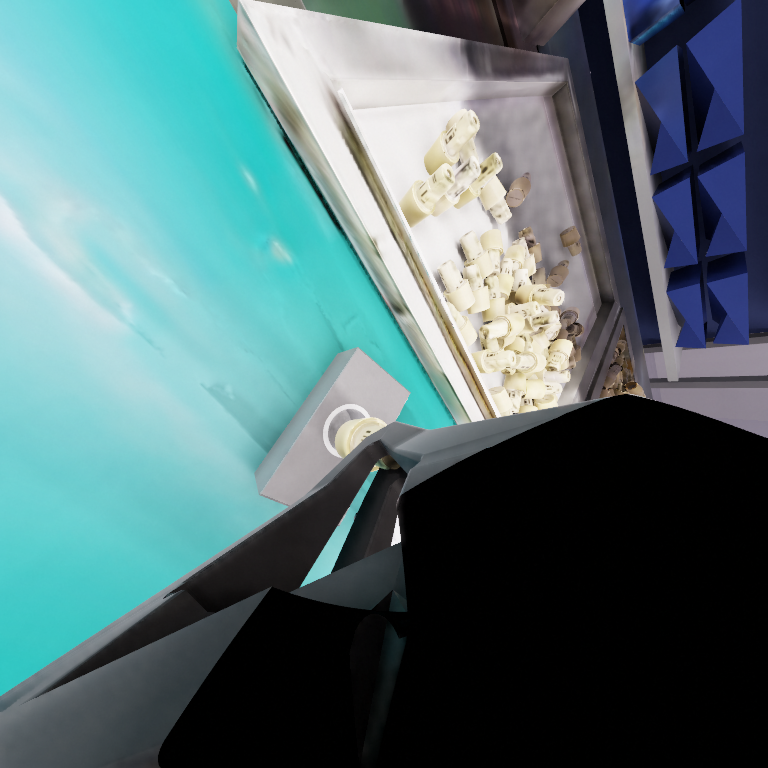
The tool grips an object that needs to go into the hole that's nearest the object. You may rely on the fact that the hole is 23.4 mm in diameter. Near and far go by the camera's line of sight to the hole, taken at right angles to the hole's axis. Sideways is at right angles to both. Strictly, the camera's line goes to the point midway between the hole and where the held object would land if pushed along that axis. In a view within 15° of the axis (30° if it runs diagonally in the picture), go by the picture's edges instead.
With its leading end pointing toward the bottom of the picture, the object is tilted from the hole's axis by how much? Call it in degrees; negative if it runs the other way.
4
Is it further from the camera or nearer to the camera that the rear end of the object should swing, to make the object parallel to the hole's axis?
Further
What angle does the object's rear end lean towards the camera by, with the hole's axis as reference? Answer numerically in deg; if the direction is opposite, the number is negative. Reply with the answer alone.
6
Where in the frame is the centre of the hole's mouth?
(349, 430)
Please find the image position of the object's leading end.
(354, 440)
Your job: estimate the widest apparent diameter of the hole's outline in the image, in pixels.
46
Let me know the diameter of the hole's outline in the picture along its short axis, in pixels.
39
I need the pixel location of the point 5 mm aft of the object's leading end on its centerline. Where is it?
(357, 441)
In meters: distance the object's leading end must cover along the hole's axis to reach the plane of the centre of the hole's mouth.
0.008 m
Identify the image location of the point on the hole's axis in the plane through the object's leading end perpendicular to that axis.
(356, 433)
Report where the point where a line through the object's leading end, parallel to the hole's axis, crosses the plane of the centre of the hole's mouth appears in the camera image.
(347, 436)
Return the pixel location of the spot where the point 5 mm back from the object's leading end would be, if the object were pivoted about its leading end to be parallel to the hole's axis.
(358, 442)
